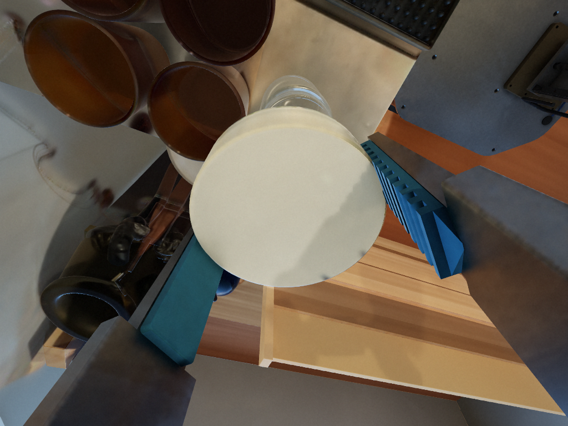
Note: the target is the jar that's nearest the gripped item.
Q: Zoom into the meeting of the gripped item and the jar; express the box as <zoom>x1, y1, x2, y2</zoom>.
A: <zoom>110, 20, 400, 310</zoom>
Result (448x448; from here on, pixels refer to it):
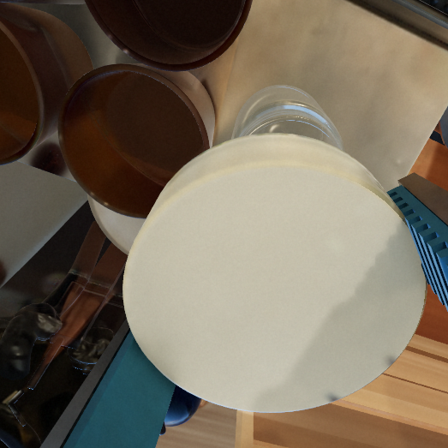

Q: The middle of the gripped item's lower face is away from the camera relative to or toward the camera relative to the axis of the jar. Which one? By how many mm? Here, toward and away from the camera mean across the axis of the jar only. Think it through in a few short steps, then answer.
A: Leading end at [272, 264], jar at [288, 178]
Gap along the axis ≈ 106.8 mm
Pushed straight on, it lands at [266, 152]
Its miss has a component of 28.6 px toward the camera
Scale that way ≈ 2.14 px/mm
Offset = 28.6 / 2.14 = 13.4 mm
So: toward, 13.4 mm

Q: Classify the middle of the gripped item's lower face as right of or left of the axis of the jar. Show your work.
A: Leading end at [272, 264], jar at [288, 178]
Gap along the axis ≈ 106.8 mm
Pushed straight on, it lands at [266, 152]
Its miss has a component of 18.8 px left
Scale that way ≈ 2.12 px/mm
Offset = 18.8 / 2.12 = 8.9 mm
So: left

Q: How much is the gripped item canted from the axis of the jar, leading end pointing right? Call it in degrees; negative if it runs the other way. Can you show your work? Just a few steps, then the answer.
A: Leading end at [272, 264]
20 mm back along its center line: [276, 312]
If it were straight, that would be at [275, 311]
The difference has a component of 0.6 px right
At about 4.9 px/mm, that's 0.6 / 4.9 = 0.1 mm
Its tail end leans asin(0.1 / 20) = 0° that way
So: 0

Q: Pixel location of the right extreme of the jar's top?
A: [346, 169]

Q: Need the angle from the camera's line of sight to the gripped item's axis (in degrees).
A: 29°

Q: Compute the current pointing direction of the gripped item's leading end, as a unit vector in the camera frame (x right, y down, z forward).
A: [-0.03, -0.56, 0.83]

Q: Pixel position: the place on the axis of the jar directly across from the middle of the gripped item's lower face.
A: [313, 303]
